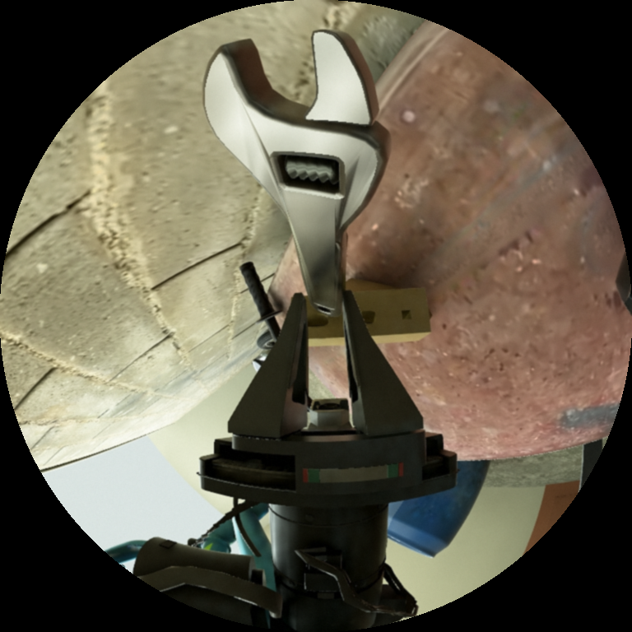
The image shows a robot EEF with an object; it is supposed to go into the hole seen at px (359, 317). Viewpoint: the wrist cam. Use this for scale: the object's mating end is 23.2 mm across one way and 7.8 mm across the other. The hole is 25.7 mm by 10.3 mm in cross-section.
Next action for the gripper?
Tilt the object's rear end 8° left, pivoting on its leading end. Twist it 21° counterclockwise, as seen from its rear end. Move the object 21.3 mm right and 9.4 mm to the near side. Then push it straight in.
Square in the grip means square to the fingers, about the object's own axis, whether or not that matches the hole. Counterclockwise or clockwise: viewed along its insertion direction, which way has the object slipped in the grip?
It has slipped clockwise in the grip.
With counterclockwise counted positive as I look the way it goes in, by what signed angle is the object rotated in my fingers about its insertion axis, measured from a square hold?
-23°
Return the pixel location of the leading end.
[327, 311]
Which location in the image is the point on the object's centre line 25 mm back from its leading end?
[326, 299]
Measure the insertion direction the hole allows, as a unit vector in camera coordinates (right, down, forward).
[0.22, 0.26, 0.94]
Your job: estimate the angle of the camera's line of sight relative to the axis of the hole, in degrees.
14°
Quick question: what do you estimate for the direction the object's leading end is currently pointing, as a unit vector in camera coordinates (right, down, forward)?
[0.08, 0.28, 0.96]
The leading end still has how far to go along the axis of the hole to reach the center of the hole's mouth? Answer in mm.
Hard to tell from nearly end-on: roughly 0 to 18 mm. A side view would settle it.
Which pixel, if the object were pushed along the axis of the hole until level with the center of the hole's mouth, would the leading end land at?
[330, 316]
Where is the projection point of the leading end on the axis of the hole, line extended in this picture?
[358, 313]
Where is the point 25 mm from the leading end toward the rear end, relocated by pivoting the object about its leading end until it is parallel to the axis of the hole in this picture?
[320, 300]
